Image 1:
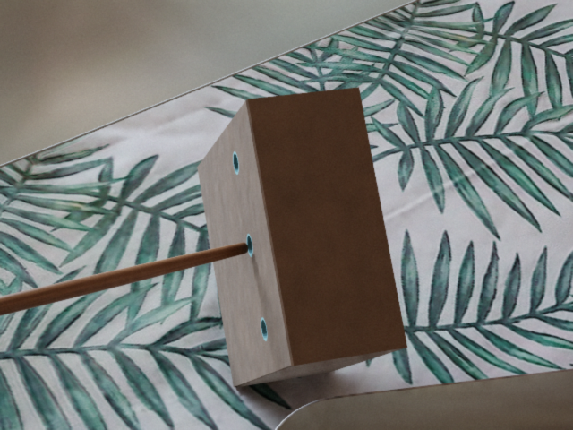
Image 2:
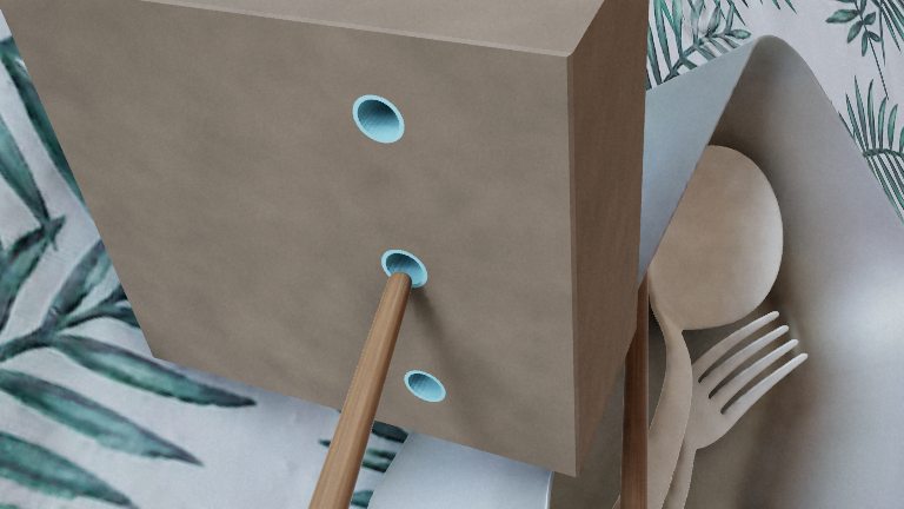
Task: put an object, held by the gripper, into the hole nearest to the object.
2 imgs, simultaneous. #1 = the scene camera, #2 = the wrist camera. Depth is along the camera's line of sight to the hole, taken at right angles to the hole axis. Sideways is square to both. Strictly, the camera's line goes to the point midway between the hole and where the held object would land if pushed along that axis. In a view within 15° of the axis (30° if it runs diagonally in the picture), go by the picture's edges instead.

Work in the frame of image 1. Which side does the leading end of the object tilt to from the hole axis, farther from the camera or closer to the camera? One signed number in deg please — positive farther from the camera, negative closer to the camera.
11
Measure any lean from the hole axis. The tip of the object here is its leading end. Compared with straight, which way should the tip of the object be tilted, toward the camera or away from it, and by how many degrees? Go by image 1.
Toward the camera, 11°
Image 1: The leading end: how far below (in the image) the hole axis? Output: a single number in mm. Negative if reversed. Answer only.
0.5
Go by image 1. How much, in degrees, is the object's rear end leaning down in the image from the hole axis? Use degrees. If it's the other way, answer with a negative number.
5
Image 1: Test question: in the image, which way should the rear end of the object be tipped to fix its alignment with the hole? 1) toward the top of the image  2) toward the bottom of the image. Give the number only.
1
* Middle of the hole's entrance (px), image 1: (249, 245)
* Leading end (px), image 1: (246, 247)
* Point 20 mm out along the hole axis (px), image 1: (187, 253)
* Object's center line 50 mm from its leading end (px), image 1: (97, 283)
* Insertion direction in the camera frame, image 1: [0.96, -0.12, 0.26]
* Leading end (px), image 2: (402, 276)
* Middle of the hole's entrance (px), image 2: (404, 268)
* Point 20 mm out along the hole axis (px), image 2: (342, 365)
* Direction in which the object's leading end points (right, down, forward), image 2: [0.21, -0.75, 0.62]
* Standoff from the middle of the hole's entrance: 1.1 mm
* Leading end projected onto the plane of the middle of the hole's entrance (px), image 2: (405, 271)
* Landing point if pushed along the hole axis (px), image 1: (250, 246)
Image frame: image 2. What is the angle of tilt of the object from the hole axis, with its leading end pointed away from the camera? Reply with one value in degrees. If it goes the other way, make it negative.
-1
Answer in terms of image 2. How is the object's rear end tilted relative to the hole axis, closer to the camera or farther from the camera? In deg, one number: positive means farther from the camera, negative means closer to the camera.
1
